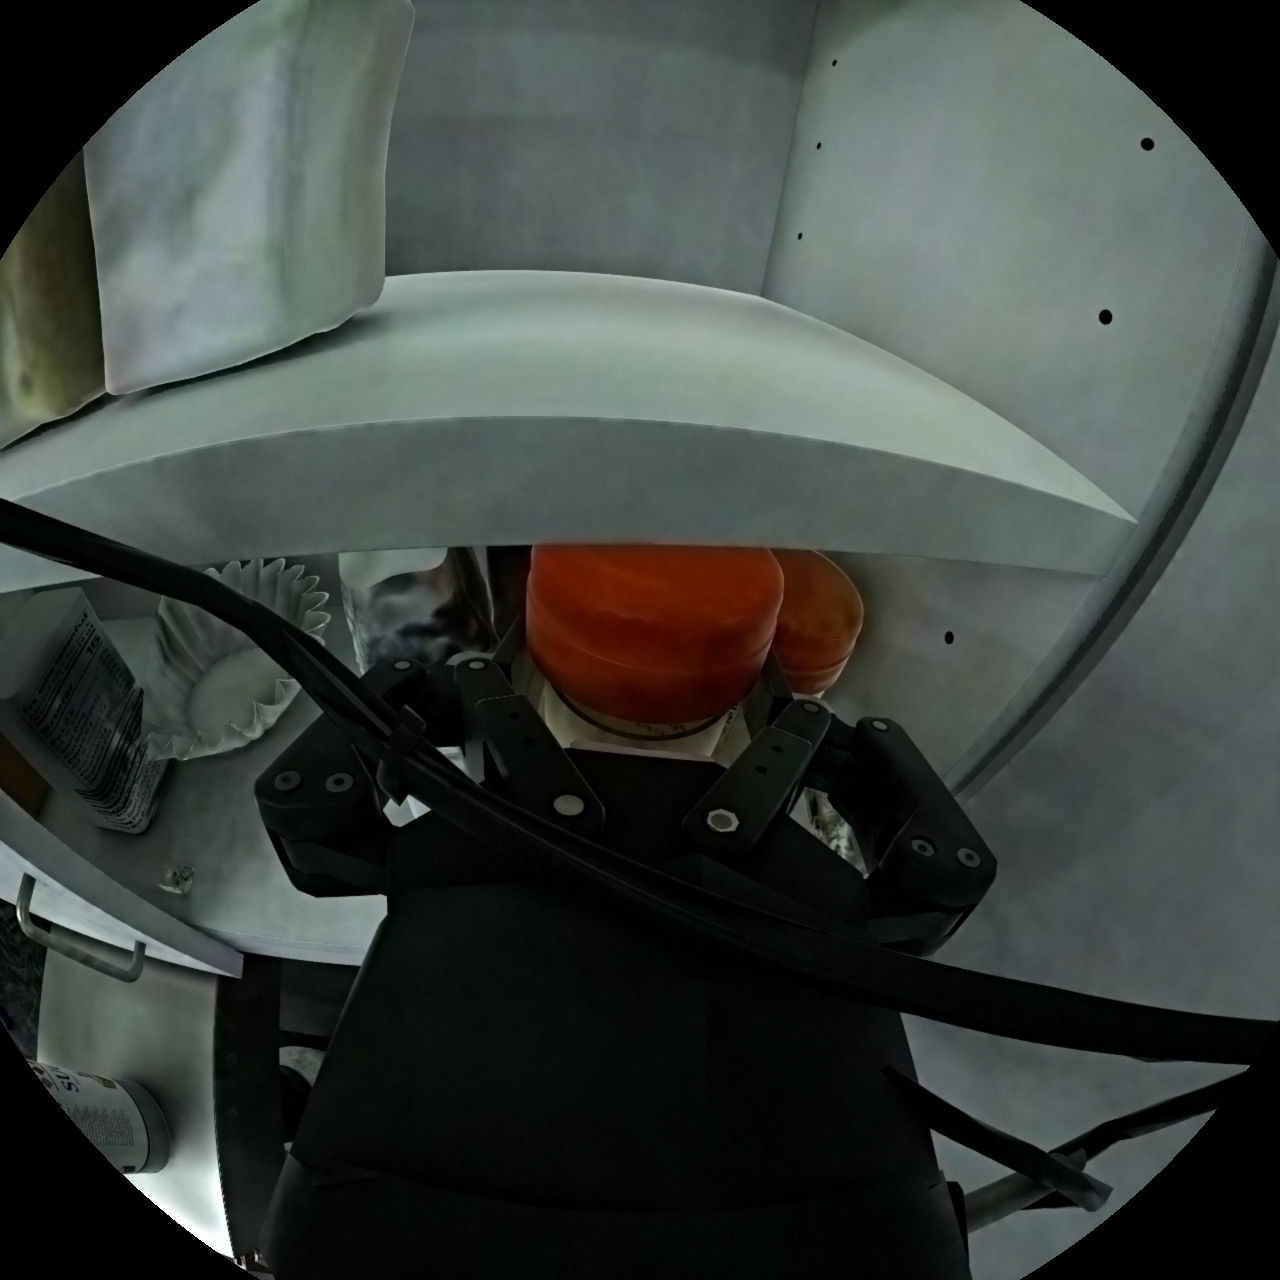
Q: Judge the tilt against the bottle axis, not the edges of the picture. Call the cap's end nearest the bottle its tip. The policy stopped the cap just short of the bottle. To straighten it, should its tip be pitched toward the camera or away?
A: Its tip should be pitched away from the camera.

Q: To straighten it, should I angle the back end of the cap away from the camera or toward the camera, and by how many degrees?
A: Toward the camera, 6.6 degrees

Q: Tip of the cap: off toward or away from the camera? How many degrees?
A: Toward, 6.6°

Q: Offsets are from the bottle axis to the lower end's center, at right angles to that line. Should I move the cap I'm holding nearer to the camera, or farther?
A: I should move it farther.
